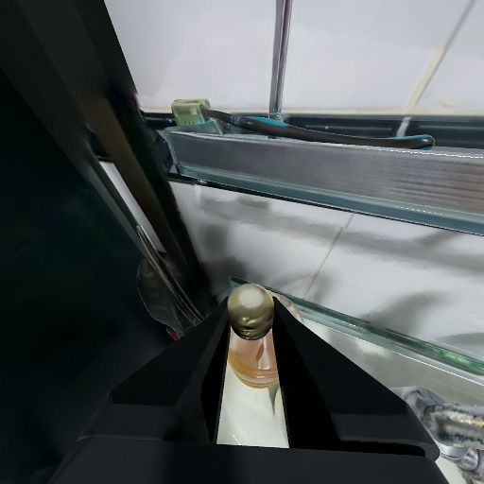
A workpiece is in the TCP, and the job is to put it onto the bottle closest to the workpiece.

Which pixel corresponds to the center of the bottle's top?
(266, 304)

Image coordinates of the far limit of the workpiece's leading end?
(253, 295)

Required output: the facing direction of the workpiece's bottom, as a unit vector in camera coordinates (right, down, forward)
[0.04, 0.71, 0.70]

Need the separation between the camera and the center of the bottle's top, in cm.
12.6 cm

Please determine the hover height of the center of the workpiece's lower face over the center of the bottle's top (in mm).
5.2 mm

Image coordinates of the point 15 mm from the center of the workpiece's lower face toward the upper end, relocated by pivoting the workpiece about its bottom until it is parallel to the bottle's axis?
(251, 306)

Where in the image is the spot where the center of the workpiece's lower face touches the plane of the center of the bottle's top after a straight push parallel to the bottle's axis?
(251, 318)

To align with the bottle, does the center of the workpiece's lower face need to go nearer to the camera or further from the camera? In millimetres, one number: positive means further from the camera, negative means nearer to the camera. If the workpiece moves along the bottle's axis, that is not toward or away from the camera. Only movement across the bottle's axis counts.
11.9

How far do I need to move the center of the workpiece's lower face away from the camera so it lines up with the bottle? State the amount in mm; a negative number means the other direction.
11.9

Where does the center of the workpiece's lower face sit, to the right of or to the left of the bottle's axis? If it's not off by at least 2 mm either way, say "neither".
Left
